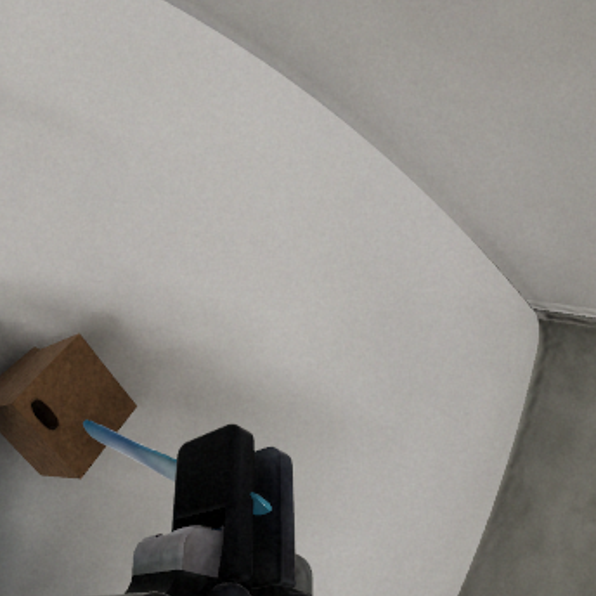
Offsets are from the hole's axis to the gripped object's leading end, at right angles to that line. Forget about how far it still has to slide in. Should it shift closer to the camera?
Yes
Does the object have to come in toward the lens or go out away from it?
in
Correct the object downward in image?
No
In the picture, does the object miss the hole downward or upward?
It misses downward in the picture.
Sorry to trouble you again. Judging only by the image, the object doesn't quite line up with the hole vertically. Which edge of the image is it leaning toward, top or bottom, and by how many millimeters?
Bottom, 7.2 mm
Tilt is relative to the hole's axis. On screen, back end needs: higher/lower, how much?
Higher, 13°
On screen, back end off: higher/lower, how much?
Lower, 13°
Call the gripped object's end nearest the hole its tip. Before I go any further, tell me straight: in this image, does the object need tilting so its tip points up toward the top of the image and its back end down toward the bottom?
No
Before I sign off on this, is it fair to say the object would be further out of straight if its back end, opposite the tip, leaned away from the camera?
No
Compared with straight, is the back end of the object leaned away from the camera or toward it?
Toward the camera
